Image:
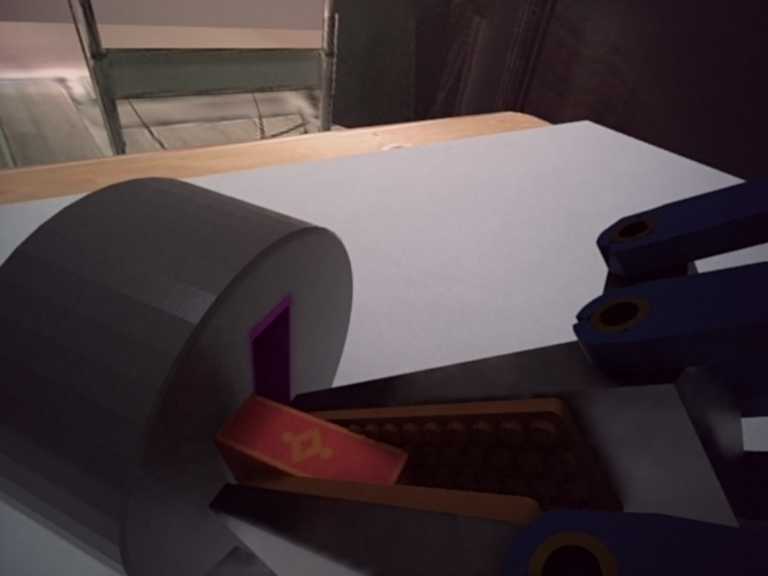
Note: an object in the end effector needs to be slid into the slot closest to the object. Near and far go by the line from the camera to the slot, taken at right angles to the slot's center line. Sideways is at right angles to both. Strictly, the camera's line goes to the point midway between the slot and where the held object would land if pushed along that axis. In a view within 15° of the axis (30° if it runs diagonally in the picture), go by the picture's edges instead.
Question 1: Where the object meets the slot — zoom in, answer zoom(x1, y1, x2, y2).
zoom(0, 166, 410, 576)
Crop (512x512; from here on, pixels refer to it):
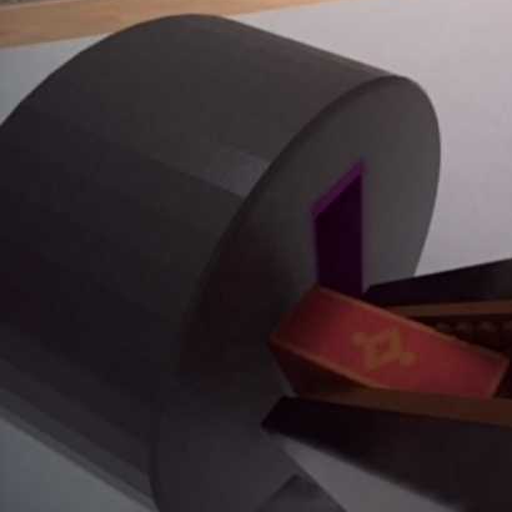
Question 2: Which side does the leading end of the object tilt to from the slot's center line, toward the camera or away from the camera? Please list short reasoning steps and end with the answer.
If it were straight, the object would be seen about 72° from end-on
It's seen about 58° from end-on
Its back end leans 72 - 58 = 14° toward the camera, so its leading end points away from the camera
Answer: Away
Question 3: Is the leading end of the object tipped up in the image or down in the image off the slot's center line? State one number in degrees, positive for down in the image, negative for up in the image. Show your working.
Leading end at (333, 395)
10 mm back along its center line: (383, 419)
If it were straight, that would be at (387, 422)
The difference has a component of 2.6 px up in the image
At about 7.21 px/mm, that's 2.6 / 7.21 = 0.4 mm
Its back end leans asin(0.4 / 10) = 2° that way, so its leading end points down in the image
Answer: 2
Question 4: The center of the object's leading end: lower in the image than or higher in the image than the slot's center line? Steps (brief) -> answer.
Leading end at (333, 395), slot at (342, 291)
Gap along the axis ≈ 6.8 mm
Pushed straight in, it lands at (297, 377)
Its miss has a component of 96.7 px down in the image
Scale that way ≈ 6.42 px/mm
Offset = 96.7 / 6.42 = 15.1 mm
Answer: Lower
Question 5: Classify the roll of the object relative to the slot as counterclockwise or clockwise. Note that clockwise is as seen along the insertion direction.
Counterclockwise
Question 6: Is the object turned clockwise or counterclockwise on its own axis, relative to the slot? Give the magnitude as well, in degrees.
Counterclockwise, 6 degrees
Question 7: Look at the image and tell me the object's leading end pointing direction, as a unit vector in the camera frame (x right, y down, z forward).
[-0.88, -0.18, 0.44]
